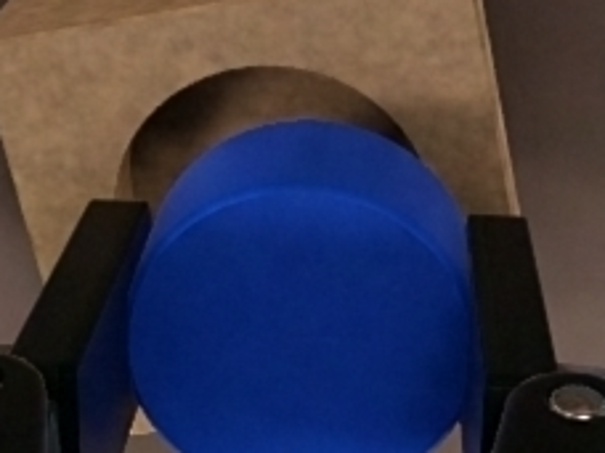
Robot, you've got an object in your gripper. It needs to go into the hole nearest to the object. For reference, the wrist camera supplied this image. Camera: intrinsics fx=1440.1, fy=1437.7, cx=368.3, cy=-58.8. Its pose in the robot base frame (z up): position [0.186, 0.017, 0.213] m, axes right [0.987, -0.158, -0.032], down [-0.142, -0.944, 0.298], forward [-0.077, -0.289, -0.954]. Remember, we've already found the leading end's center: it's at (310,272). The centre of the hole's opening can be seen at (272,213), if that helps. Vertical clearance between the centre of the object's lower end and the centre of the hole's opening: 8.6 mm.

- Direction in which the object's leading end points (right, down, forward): [0.03, -0.26, 0.97]
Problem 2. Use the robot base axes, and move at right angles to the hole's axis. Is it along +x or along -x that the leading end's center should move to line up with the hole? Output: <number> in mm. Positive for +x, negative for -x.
-4.6
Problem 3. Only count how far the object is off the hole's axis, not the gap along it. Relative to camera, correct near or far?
Near
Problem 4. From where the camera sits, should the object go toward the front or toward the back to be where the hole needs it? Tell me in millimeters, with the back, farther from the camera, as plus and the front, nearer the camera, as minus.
-2.1 mm
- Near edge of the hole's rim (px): (296,67)
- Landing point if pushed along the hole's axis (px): (315,235)
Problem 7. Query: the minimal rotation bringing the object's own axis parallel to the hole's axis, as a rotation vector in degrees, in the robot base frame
[2, -1, 0]
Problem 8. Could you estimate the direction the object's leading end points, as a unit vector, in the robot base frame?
[-0.01, -0.04, -1.00]
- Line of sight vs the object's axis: 28°
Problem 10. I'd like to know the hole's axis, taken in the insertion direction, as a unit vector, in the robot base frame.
[0.00, 0.00, -1.00]
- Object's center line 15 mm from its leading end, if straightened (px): (300,345)
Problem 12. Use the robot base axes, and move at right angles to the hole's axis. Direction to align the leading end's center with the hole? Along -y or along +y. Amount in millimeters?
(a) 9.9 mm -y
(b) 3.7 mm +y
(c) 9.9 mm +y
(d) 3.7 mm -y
b
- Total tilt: 2°
